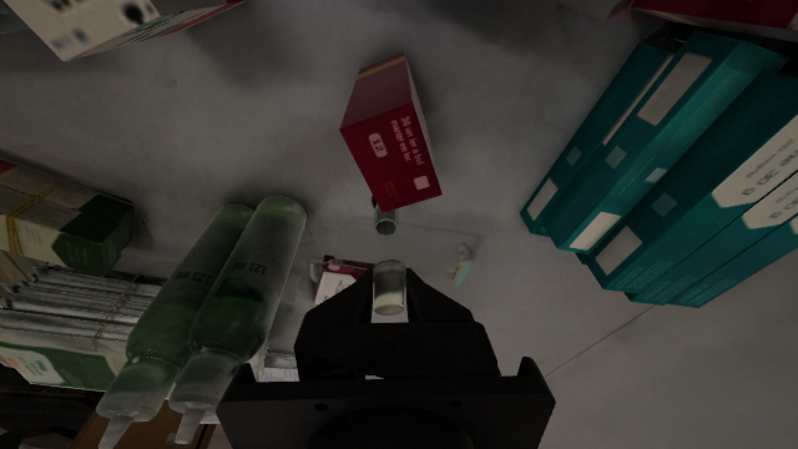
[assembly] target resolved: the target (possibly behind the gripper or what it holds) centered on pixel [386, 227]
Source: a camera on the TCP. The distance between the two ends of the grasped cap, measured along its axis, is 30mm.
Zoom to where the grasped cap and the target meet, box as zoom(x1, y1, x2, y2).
zoom(310, 200, 470, 360)
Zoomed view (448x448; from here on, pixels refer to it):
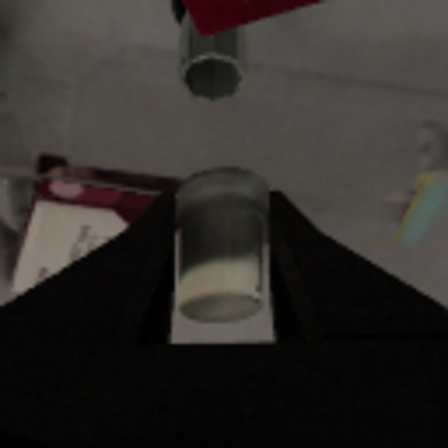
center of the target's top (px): (212, 78)
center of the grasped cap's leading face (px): (223, 188)
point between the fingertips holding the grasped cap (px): (221, 213)
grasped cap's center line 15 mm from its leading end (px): (222, 246)
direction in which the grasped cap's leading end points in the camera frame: [-0.01, -0.79, 0.61]
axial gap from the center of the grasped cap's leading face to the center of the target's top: 25.5 mm
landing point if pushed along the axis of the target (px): (223, 113)
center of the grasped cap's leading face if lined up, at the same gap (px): (211, 153)

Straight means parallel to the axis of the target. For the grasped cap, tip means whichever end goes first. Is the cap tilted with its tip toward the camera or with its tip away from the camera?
It's tilted 11° with its tip toward the camera.

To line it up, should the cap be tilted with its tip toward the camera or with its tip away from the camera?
Tilt it 11° with its tip away from the camera.

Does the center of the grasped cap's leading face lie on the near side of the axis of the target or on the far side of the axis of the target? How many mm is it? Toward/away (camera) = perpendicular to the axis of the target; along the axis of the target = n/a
12.0 mm to the far side

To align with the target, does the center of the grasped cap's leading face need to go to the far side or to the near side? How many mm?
12.0 mm to the near side
